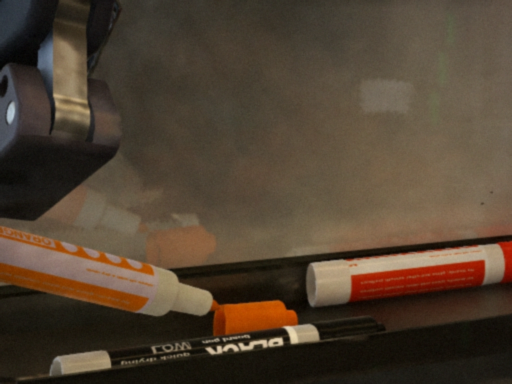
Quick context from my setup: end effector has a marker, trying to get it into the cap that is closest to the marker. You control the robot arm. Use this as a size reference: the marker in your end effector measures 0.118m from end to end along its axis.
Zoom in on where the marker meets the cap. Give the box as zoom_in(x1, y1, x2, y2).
zoom_in(110, 240, 250, 380)
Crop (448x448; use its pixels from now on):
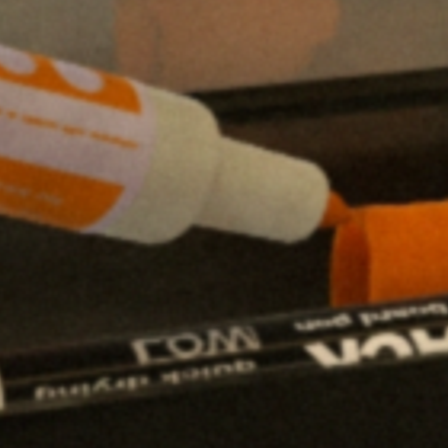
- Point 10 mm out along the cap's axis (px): [270, 286]
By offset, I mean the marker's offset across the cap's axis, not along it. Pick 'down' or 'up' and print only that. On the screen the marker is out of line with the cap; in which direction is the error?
up
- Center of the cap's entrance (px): [351, 284]
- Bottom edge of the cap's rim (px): [353, 344]
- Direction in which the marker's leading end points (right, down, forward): [0.74, 0.31, 0.59]
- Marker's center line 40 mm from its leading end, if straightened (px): [11, 222]
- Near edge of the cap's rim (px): [369, 284]
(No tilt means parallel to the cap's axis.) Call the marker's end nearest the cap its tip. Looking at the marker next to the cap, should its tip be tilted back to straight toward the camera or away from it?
Its tip should be tilted back toward the camera.
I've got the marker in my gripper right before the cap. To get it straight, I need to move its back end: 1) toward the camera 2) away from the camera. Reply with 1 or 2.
2
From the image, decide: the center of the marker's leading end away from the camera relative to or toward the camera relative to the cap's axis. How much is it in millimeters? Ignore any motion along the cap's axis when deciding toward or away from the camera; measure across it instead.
Toward, 5 mm
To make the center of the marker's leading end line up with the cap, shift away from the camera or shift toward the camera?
Away
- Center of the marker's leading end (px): [347, 215]
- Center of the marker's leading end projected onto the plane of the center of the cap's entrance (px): [362, 214]
